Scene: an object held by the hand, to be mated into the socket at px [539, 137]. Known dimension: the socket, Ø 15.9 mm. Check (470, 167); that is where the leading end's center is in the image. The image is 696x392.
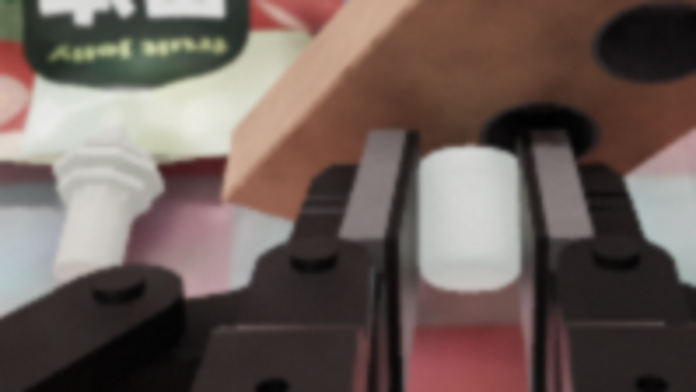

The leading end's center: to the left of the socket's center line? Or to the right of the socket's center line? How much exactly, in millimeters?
10.0 mm left

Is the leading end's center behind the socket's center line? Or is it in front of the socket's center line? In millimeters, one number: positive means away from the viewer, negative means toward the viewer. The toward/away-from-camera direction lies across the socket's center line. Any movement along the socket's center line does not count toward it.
-2.4

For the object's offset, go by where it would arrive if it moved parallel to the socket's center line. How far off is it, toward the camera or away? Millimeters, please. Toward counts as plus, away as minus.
+2.4 mm

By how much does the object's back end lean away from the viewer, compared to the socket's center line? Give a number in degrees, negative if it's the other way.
+8

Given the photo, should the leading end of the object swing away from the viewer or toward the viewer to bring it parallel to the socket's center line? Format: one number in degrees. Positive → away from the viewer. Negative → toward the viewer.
+8
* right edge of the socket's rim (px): (594, 136)
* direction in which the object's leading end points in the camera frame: [0.00, -0.87, 0.49]
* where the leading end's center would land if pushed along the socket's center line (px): (470, 129)
